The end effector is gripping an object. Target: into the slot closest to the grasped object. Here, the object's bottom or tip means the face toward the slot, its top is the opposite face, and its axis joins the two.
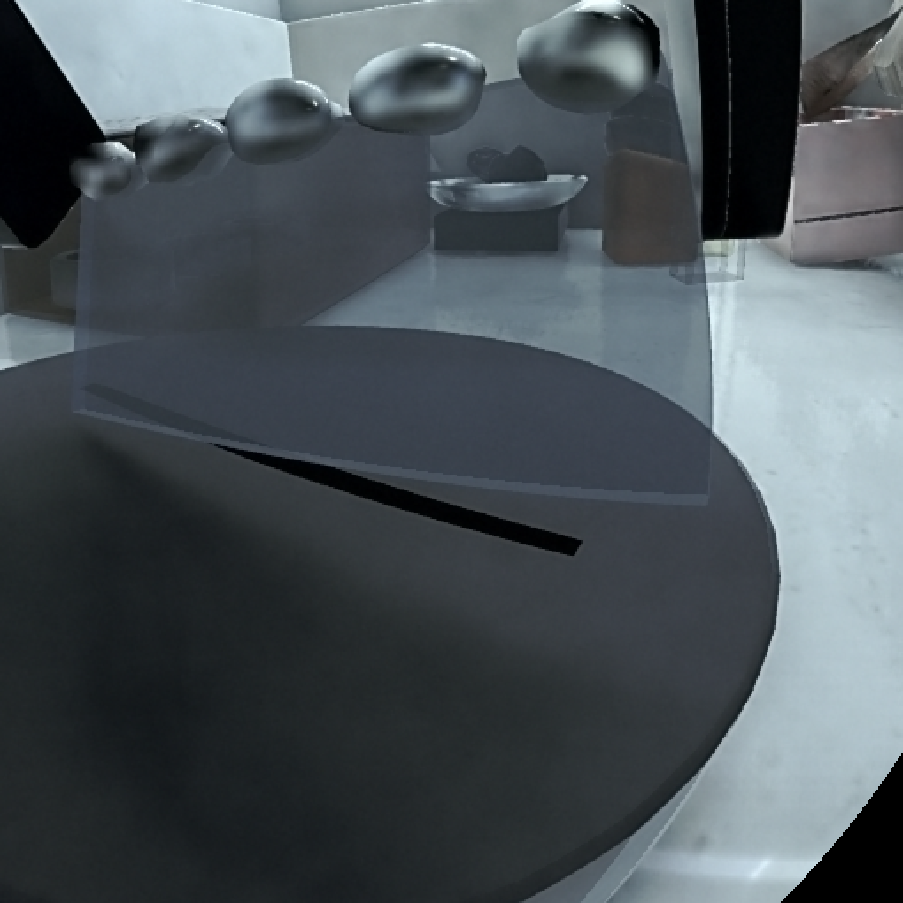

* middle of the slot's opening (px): (265, 454)
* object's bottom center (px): (292, 458)
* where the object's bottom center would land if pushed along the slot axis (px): (291, 516)
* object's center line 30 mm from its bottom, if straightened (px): (281, 138)
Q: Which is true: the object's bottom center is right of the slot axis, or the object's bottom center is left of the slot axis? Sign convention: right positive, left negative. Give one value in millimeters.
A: 3.0
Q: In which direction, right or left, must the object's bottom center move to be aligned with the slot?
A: left
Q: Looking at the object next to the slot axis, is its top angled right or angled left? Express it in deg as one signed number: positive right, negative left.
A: -0.4
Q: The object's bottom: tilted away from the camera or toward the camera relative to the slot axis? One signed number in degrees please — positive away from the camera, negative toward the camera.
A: -10.5
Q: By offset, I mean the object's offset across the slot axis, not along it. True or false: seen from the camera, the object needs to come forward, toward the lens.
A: False
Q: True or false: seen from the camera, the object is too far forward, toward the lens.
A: True
